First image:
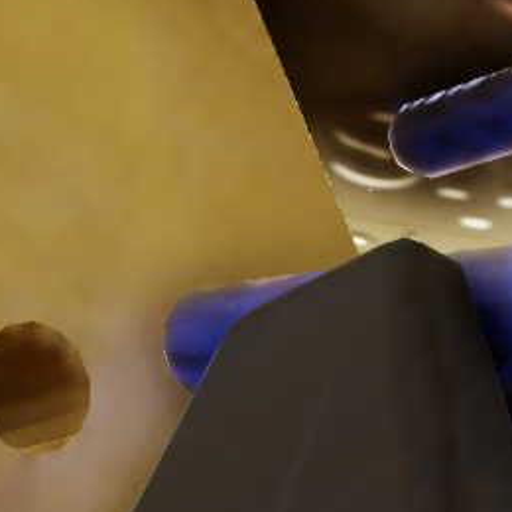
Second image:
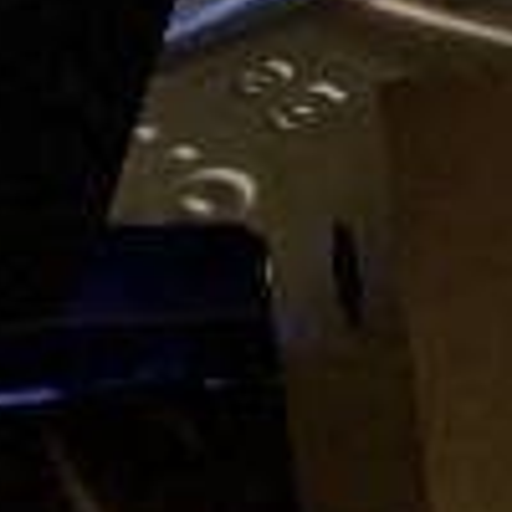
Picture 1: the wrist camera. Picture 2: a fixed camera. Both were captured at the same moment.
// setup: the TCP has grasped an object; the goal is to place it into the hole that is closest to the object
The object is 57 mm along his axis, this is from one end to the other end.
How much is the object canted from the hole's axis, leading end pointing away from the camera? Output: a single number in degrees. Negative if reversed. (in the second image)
+6.0
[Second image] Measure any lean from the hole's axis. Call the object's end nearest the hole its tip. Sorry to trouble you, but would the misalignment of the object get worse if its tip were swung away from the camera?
Yes
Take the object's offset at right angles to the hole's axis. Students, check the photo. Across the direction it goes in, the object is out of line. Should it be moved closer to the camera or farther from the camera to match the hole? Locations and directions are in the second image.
Closer
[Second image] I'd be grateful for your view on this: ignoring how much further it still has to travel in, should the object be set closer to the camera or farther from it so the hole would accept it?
closer
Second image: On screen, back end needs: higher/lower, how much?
Lower, 6.1°
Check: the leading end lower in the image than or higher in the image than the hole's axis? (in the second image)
Higher
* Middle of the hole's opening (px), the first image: [33, 386]
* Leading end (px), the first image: [195, 342]
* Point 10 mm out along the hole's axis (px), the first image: [117, 358]
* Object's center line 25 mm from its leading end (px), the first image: [452, 319]
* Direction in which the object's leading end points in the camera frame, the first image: [-0.48, 0.13, 0.87]
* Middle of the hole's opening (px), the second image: [347, 276]
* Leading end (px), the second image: [264, 269]
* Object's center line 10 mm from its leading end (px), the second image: [131, 272]
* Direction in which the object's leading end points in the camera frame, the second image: [0.94, -0.07, 0.33]
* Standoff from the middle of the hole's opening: 4 mm
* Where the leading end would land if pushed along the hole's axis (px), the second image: [314, 262]
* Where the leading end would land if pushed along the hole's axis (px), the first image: [163, 353]
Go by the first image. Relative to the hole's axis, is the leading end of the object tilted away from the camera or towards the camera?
Away
